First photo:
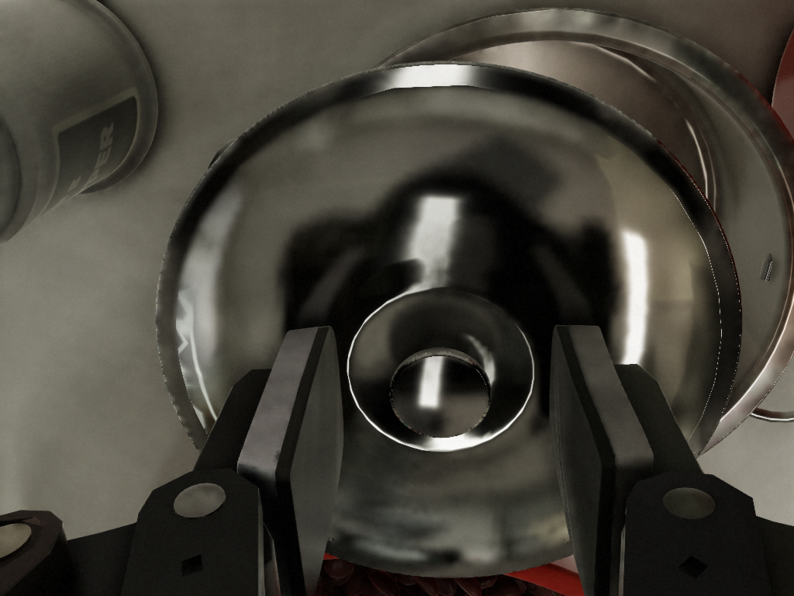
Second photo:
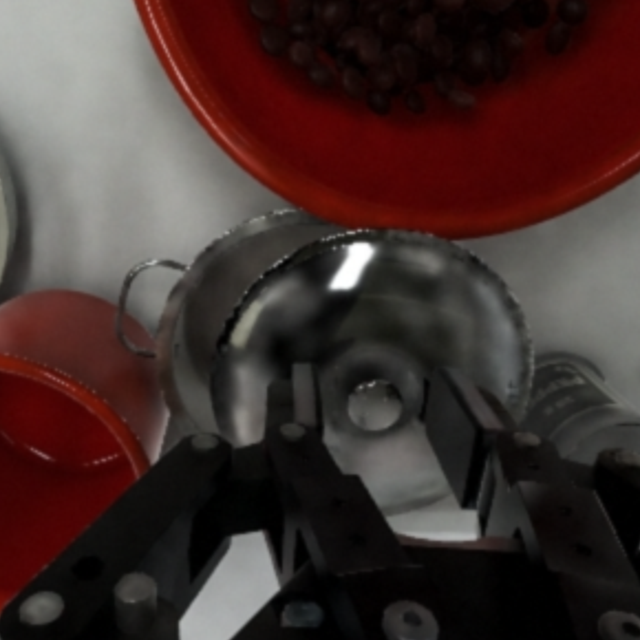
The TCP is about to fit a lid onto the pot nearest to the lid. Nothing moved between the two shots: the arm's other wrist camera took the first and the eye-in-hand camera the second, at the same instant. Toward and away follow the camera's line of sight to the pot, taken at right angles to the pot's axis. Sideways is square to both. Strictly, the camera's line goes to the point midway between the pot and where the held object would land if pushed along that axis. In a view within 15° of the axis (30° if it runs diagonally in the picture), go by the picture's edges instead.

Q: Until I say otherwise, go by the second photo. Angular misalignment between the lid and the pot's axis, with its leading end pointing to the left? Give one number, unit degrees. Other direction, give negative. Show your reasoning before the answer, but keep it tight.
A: Leading end at (368, 388)
10 mm back along its center line: (374, 404)
If it were straight, that would be at (375, 403)
The difference has a component of 1.0 px to the left
At about 3.66 px/mm, that's 1.0 / 3.66 = 0.3 mm
Its tail end leans asin(0.3 / 10) = 2° that way, so its leading end points to the right
So: -2
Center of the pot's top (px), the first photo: (534, 292)
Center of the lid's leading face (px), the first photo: (441, 357)
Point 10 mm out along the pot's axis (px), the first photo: (538, 317)
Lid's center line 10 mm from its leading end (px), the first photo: (440, 390)
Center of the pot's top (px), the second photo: (306, 362)
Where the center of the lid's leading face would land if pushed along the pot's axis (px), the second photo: (356, 359)
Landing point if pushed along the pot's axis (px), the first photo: (446, 298)
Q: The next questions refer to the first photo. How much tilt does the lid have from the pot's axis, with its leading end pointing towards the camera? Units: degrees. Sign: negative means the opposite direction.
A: 0
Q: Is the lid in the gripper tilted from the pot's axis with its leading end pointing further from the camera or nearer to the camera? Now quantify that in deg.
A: 0°
